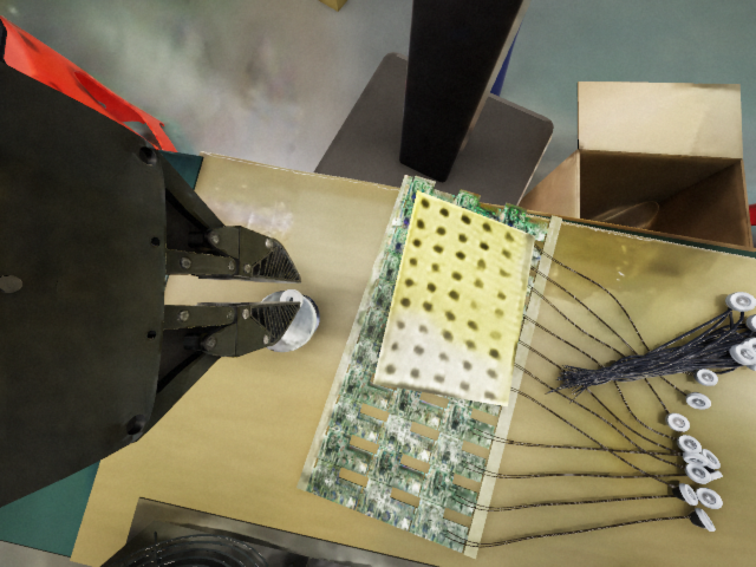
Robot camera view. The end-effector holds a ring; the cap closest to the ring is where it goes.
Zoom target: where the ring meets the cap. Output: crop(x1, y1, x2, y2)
crop(170, 230, 370, 430)
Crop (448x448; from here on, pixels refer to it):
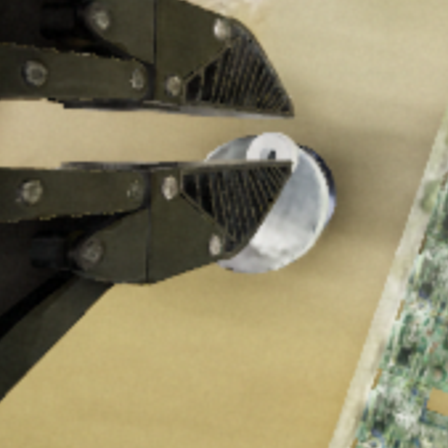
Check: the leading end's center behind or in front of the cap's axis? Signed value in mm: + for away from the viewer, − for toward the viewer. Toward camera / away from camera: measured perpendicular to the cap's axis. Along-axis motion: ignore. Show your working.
Leading end at (275, 157), cap at (252, 203)
Gap along the axis ≈ 5.9 mm
Pushed straight on, it lands at (281, 159)
Its miss has a component of 20.7 px toward the viewer
Scale that way ≈ 2.92 px/mm
Offset = 20.7 / 2.92 = 7.1 mm
Answer: -7.1
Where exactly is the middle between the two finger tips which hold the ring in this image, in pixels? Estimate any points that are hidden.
(257, 156)
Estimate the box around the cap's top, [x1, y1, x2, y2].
[184, 135, 321, 273]
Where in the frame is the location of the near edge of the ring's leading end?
(297, 160)
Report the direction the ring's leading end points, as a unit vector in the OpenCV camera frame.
[0.19, 0.17, 0.97]
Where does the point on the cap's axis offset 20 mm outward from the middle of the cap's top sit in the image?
(228, 202)
